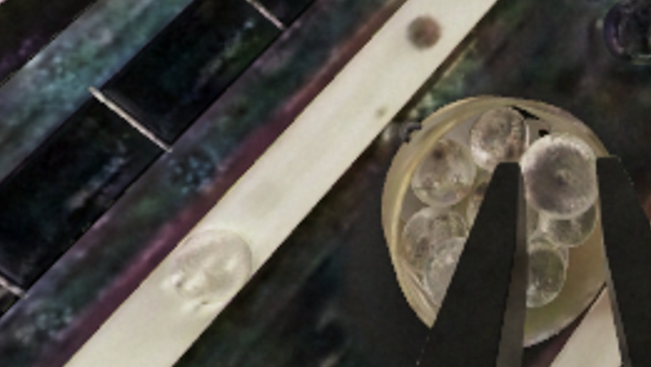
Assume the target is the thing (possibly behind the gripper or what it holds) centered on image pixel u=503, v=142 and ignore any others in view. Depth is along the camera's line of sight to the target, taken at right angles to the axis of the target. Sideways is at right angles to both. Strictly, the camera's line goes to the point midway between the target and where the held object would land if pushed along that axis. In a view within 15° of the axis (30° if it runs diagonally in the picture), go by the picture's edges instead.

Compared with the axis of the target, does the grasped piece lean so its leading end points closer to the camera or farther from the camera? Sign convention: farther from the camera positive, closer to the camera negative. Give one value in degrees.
24
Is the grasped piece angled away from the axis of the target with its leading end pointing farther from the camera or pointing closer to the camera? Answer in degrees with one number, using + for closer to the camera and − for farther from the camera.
-24
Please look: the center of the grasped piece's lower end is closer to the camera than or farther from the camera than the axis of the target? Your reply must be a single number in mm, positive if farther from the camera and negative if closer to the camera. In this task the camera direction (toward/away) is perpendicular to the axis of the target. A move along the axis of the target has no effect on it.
0
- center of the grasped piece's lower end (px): (560, 175)
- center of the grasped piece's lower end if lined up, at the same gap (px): (559, 174)
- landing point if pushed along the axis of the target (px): (504, 142)
